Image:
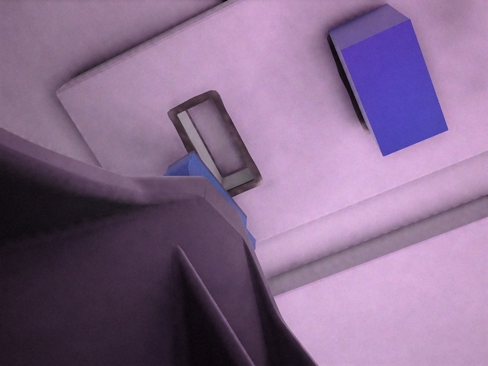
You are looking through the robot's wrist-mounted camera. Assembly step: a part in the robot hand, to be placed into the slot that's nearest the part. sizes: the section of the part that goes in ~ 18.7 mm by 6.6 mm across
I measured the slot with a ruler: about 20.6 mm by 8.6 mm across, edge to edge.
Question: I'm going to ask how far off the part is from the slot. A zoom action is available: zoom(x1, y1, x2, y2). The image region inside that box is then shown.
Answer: zoom(50, 20, 330, 300)
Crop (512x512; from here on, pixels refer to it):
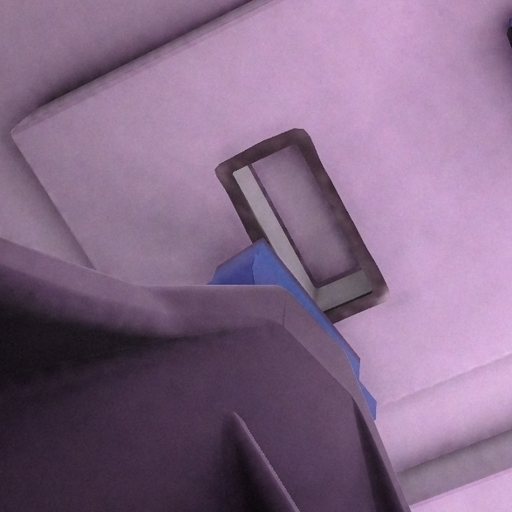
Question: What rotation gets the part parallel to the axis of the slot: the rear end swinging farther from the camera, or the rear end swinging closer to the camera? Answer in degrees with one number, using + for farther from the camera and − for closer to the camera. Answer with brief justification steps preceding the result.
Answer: If it were straight, the part would be seen about 27° from end-on
It's seen about 28° from end-on
Its rear end leans 28 - 27 = 1° farther from the camera, so its leading end points closer to the camera
Final answer: -1
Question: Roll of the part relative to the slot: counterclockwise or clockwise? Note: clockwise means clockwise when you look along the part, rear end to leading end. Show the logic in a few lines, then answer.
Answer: Across its leading end, its midline runs from (239, 251) to (338, 372)
Matched to the slot, that would run from (251, 245) to (326, 378)
So it's rolled about 10° counterclockwise
Final answer: counterclockwise
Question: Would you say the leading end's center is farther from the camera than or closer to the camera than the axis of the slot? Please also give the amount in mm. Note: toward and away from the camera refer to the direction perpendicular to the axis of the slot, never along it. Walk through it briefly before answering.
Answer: Leading end at (290, 313), slot at (304, 234)
Gap along the axis ≈ 6.7 mm
Pushed straight in, it lands at (294, 288)
Its miss has a component of 55.2 px farther from the camera
Scale that way ≈ 7.75 px/mm
Offset = 55.2 / 7.75 = 7.1 mm
Final answer: 7.1 mm farther
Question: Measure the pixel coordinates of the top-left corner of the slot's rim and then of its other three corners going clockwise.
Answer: (229, 173), (296, 141), (375, 292), (310, 319)
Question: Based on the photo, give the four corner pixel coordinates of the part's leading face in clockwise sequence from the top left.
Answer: (216, 266), (262, 236), (360, 358), (315, 385)
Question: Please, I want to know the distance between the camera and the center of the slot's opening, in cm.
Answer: 11.9 cm
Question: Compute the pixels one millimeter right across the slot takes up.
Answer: 8.6
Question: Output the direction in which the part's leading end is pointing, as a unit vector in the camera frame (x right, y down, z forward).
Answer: [0.04, -0.44, 0.90]
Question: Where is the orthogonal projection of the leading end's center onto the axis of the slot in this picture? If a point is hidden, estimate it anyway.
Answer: (299, 257)
